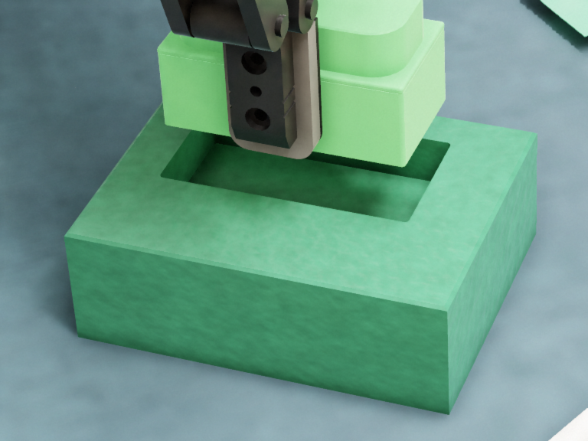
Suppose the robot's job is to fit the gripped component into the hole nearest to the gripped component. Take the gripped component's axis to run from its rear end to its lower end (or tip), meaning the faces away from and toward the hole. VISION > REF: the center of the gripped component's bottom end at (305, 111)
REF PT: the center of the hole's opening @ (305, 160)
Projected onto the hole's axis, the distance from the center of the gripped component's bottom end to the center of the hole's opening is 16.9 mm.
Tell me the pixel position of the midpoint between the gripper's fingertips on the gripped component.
(303, 82)
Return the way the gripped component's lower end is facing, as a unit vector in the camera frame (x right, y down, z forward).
[0.05, 0.81, 0.59]
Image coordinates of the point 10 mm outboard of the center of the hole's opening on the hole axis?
(303, 128)
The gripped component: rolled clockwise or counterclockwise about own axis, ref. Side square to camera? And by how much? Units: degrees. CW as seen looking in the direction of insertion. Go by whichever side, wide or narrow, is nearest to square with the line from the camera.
23° clockwise
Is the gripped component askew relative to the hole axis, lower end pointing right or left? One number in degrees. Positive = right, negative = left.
0
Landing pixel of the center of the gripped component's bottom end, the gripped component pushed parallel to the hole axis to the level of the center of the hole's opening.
(308, 166)
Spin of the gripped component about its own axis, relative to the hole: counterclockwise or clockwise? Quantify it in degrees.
1° clockwise
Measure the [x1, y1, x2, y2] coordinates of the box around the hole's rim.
[158, 101, 451, 222]
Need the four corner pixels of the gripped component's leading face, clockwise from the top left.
(213, 59), (446, 98), (404, 168), (163, 125)
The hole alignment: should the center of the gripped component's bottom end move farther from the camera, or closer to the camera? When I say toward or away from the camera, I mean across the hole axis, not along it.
Farther
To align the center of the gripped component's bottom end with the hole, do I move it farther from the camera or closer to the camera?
Farther
